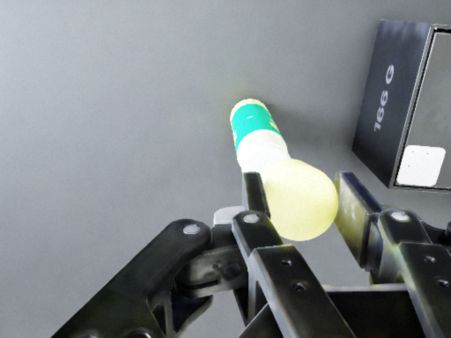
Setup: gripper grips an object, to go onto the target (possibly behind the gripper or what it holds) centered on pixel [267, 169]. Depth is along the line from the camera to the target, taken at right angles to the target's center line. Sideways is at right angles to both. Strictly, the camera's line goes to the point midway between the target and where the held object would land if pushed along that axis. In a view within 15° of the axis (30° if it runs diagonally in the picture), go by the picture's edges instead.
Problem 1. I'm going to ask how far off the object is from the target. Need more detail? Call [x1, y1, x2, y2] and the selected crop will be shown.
[180, 130, 320, 270]
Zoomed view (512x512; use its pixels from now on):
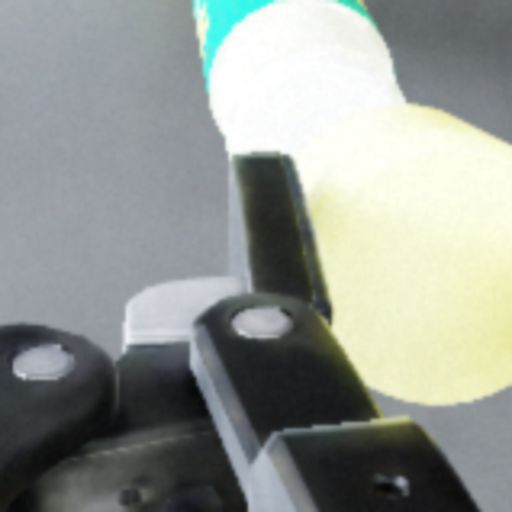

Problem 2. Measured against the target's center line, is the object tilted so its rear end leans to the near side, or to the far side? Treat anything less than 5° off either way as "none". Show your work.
If it were straight, the object would be seen about 27° from end-on
It's seen about 14° from end-on
Its rear end leans 27 - 14 = 13° to the near side, so its leading end points to the far side
So: near side

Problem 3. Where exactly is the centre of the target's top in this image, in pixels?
[321, 144]

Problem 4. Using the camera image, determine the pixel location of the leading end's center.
[397, 225]

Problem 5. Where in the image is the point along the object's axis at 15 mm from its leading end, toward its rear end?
[419, 246]

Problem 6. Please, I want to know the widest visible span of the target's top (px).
174

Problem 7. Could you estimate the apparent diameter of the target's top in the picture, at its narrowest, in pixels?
158

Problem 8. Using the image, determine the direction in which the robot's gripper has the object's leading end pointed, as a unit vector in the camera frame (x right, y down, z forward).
[-0.02, -0.11, 0.99]

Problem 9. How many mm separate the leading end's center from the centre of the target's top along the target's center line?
28.9 mm

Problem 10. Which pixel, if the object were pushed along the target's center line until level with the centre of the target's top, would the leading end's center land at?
[362, 142]

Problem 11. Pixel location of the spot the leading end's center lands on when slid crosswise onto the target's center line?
[350, 227]
